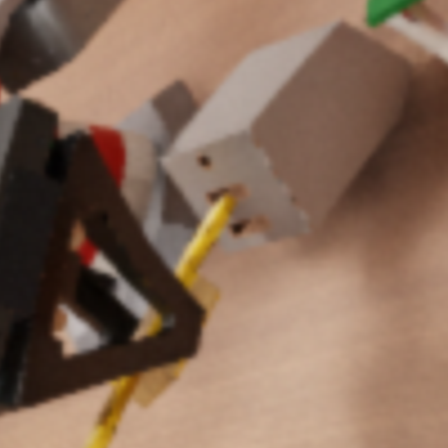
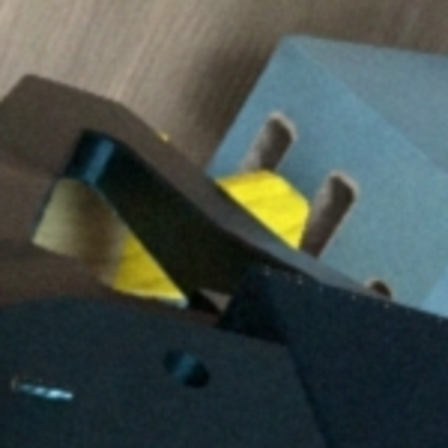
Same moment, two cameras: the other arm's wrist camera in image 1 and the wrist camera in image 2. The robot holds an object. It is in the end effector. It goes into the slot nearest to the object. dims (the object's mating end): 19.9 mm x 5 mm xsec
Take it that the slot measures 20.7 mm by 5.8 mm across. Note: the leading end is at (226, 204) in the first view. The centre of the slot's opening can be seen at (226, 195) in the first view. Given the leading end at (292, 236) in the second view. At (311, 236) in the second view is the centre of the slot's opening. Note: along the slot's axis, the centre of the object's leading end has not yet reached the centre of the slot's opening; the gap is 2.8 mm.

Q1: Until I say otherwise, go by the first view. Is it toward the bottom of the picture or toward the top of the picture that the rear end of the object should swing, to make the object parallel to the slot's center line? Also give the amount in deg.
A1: 4 deg up
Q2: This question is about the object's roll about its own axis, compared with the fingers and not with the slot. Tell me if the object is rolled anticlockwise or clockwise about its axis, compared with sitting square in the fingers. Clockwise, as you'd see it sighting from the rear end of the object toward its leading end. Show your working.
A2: Across its leading end, its midline runs from (220, 199) to (231, 208)
Square in the fingers, that would run from (222, 199) to (230, 209)
So it's rolled about 18° anticlockwise
Final answer: anticlockwise
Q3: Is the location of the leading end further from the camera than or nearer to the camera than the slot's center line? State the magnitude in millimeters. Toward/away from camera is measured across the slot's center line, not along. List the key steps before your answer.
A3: The first view: leading end at (226, 204), slot at (226, 195)
The second view: leading end at (292, 236), slot at (311, 236)
Let g be the gap along the axis, d the offset away from the first view's camera, and s the offset downward in the first view
s ≈ 1.7 mm
In the first view it looks 2.2 mm out along the axis: 0.86 g + 0.51 d = 2.2
In the second view it looks -0.2 mm across the axis (down is positive): -0.94 d - 0.33 s = -0.2
Solving: g = 2.8 mm, d = -0.4 mm
Final answer: 0.4 mm nearer
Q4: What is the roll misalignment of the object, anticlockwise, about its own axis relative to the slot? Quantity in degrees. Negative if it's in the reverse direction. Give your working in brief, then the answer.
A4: Across its leading end, its midline runs from (220, 199) to (231, 208)
Matched to the slot, that would run from (222, 199) to (230, 209)
So it's rolled about 18° anticlockwise
Final answer: 18
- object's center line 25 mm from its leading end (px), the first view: (188, 267)
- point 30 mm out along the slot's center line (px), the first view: (175, 267)
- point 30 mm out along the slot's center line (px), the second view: (179, 246)
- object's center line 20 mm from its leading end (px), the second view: (197, 240)
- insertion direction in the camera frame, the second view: [0.59, 0.08, 0.80]
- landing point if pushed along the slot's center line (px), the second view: (302, 235)
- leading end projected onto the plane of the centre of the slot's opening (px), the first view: (230, 197)
